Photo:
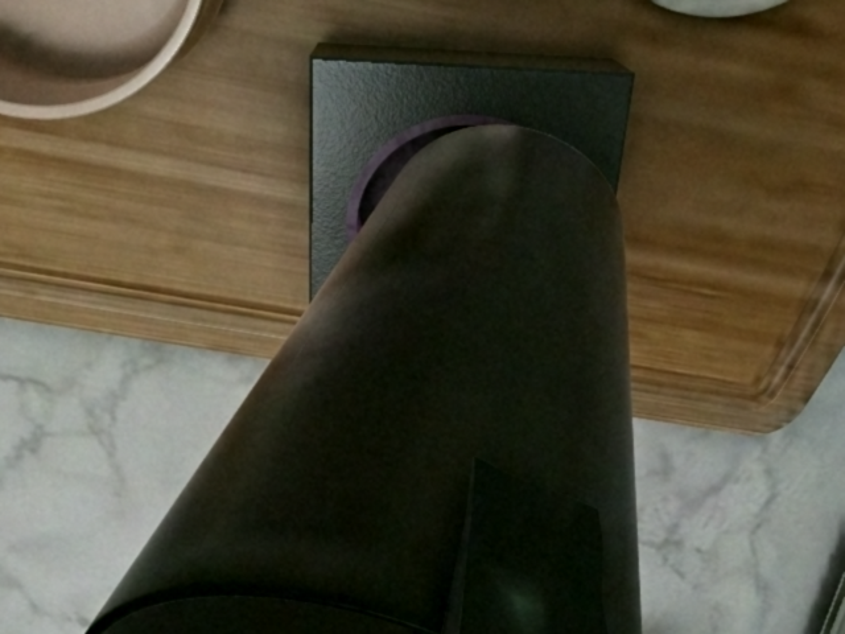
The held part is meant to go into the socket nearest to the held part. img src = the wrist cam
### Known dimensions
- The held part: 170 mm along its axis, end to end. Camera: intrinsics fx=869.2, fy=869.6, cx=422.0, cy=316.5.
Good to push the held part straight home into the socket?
Not yet. Swing the held part's back end 17° right and 7° toward the camera, pivoting on its leading end. Shift the held part 12.3 mm left and 8.9 mm away from the camera. Then guide it straight in.
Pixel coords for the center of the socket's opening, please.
[464, 228]
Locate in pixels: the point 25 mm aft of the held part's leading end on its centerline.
[490, 271]
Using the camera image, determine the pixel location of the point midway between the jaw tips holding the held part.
[512, 491]
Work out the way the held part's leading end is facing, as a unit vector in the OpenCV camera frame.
[0.22, -0.58, 0.79]
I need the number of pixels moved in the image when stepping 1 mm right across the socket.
2.9
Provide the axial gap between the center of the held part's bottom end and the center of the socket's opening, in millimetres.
35.1 mm
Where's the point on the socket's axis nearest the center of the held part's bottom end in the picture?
[472, 264]
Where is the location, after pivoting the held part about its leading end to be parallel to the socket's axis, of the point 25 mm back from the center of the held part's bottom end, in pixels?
[513, 256]
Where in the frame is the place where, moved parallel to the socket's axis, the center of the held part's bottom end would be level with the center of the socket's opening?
[492, 195]
